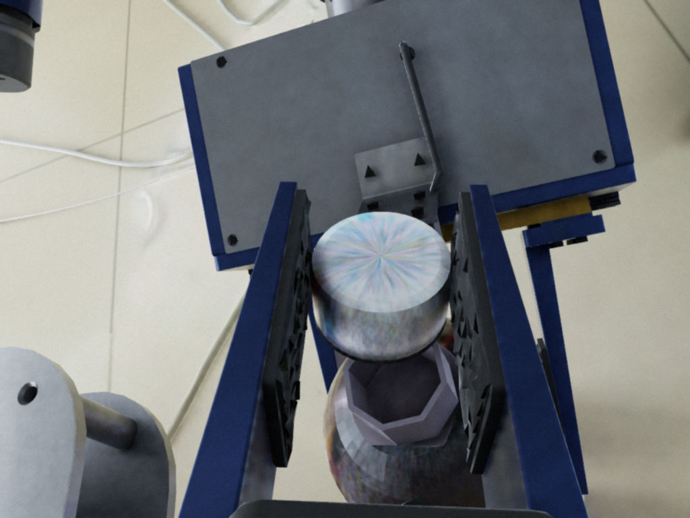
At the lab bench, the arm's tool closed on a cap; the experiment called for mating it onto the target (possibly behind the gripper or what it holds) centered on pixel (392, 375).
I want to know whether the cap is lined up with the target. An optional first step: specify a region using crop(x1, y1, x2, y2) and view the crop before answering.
crop(210, 100, 590, 480)
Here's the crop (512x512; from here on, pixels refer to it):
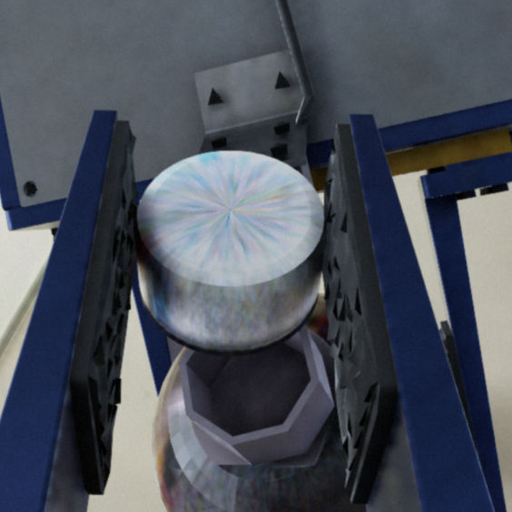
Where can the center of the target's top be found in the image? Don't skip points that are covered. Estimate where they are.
(245,371)
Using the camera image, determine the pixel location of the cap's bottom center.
(228,280)
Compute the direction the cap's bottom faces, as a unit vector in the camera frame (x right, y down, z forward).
[0.04, 0.69, 0.73]
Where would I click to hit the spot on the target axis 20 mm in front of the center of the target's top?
(213,329)
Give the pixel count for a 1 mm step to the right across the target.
5.4
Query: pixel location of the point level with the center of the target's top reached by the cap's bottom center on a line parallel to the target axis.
(243,302)
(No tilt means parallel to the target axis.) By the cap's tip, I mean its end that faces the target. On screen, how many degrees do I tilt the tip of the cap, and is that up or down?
12°, up
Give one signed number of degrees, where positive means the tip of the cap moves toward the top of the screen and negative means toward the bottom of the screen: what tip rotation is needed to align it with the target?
12
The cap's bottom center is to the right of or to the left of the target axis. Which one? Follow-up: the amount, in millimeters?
0.0 mm
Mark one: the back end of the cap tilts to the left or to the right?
right
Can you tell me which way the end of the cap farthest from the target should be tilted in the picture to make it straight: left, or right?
Left
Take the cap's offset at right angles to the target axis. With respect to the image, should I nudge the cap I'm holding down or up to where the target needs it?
down
